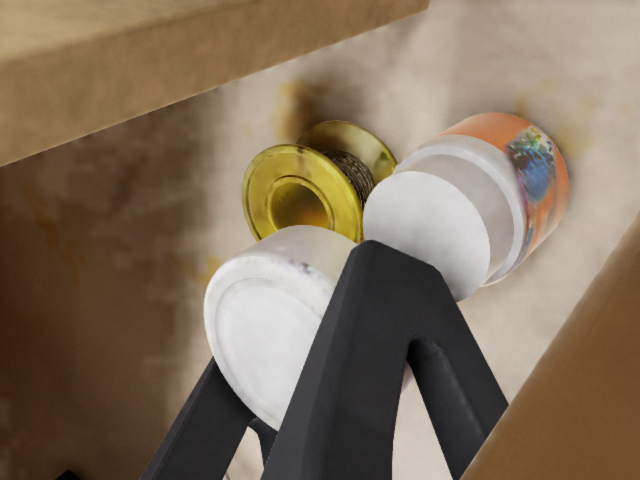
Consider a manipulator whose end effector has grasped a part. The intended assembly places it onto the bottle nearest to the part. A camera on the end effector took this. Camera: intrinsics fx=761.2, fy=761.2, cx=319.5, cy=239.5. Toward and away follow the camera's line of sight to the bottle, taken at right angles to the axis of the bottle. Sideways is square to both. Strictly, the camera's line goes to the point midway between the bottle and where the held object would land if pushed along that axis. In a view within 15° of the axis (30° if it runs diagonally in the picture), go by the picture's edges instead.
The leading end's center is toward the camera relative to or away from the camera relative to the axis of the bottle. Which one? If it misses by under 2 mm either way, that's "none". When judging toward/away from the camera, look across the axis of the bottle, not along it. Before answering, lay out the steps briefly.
Leading end at [329, 318], bottle at [423, 239]
Gap along the axis ≈ 21.0 mm
Pushed straight on, it lands at [393, 263]
Its miss has a component of 38.6 px away from the camera
Scale that way ≈ 4.56 px/mm
Offset = 38.6 / 4.56 = 8.5 mm
So: Away

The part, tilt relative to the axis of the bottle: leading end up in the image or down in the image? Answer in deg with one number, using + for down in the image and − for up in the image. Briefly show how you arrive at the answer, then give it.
Leading end at [329, 318]
10 mm back along its center line: [293, 349]
If it were straight, that would be at [293, 349]
The difference has a component of 0.1 px down in the image
At about 6.78 px/mm, that's 0.1 / 6.78 = 0.0 mm
Its back end leans asin(0.0 / 10) = 0° that way
So: 0
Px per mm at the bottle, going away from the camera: 4.8
